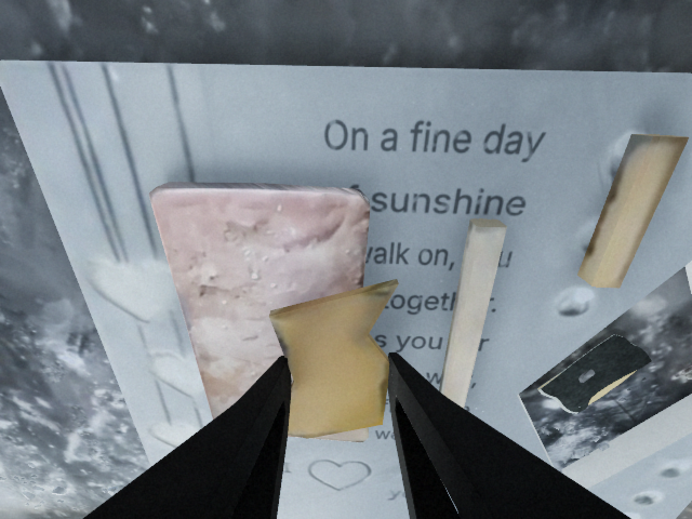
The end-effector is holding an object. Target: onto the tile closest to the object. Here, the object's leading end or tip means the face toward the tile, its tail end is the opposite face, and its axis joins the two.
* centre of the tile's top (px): (279, 341)

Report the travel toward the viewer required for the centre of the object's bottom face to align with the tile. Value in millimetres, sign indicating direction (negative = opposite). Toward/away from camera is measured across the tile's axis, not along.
+1.3

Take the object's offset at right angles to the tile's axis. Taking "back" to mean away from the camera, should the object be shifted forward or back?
forward
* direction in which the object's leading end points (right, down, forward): [-0.04, -0.44, 0.90]
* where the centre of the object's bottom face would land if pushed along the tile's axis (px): (330, 354)
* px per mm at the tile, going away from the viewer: 2.1
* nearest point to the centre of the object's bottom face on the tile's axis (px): (275, 351)

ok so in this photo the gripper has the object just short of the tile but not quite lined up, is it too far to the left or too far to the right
too far to the right
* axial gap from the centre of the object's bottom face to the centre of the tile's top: 5.6 mm

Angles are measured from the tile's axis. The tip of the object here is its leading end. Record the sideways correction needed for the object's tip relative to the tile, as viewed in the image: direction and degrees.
Right, 4°

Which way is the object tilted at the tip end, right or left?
Left
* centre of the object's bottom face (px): (329, 365)
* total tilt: 4°
